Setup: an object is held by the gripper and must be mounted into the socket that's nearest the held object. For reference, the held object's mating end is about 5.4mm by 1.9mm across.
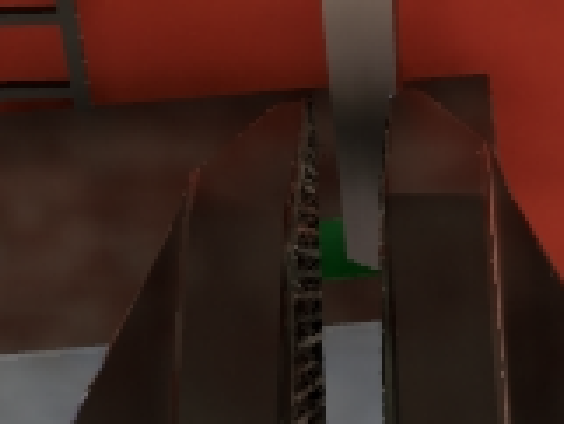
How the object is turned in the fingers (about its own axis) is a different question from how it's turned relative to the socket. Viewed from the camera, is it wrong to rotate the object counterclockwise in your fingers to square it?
No
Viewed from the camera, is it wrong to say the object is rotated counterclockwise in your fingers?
Yes
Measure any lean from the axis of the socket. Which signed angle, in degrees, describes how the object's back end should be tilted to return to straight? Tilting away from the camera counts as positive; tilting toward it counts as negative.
-9.4°
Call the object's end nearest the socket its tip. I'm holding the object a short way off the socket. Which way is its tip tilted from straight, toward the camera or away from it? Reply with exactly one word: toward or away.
toward
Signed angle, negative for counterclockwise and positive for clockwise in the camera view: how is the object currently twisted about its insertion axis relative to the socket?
16.0°
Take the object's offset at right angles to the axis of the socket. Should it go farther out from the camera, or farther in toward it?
Farther out from the camera, 4.8 mm.
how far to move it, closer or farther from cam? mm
farther, 4.8 mm
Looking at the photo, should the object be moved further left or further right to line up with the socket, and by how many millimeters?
Further left, 3.9 mm
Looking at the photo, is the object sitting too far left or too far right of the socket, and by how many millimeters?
Too far right, 3.9 mm
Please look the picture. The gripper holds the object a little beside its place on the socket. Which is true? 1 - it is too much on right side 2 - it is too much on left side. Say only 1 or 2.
1
